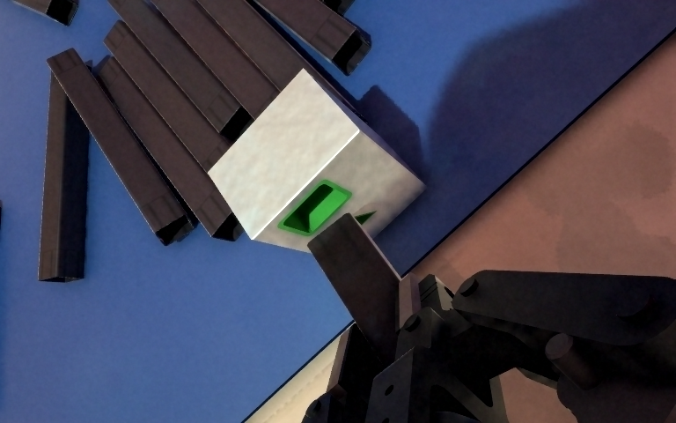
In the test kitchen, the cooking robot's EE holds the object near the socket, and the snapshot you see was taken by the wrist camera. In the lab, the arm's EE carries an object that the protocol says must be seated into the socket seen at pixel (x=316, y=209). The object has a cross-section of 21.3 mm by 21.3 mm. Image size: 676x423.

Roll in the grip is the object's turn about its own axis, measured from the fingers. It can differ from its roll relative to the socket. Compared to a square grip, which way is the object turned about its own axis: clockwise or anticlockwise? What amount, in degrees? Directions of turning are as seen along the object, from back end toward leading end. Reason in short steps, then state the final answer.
Across its leading end, its midline runs from [315, 253] to [357, 220]
Square in the fingers, that would run from [319, 254] to [354, 218]
So it's rolled about 14° clockwise
=> clockwise, 14 deg
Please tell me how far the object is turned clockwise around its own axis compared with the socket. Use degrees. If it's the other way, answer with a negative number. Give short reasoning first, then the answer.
Across its leading end, its midline runs from [315, 253] to [357, 220]
Matched to the socket, that would run from [318, 254] to [355, 219]
So it's rolled about 10° clockwise
=> 10
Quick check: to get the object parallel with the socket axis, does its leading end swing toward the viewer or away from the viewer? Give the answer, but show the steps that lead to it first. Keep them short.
If it were straight, the object would be seen about 66° from end-on
It's seen about 61° from end-on
Its back end leans 66 - 61 = 5° toward the viewer, so its leading end points away from the viewer
=> toward
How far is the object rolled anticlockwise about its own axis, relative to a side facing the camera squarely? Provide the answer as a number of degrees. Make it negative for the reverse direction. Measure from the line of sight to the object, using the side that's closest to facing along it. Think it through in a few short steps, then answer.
Across its leading end, its midline runs from [315, 253] to [357, 220]
Square to the camera, that would run from [314, 252] to [358, 222]
So it's rolled about 6° anticlockwise
=> 6
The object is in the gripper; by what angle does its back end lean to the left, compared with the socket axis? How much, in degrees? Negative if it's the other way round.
2
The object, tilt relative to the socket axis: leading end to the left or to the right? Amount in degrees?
right, 2 deg
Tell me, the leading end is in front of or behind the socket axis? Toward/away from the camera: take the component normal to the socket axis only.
behind
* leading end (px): [336, 237]
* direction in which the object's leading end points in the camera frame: [-0.50, -0.69, 0.53]
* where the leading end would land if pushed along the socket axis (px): [324, 221]
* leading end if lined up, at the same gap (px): [328, 226]
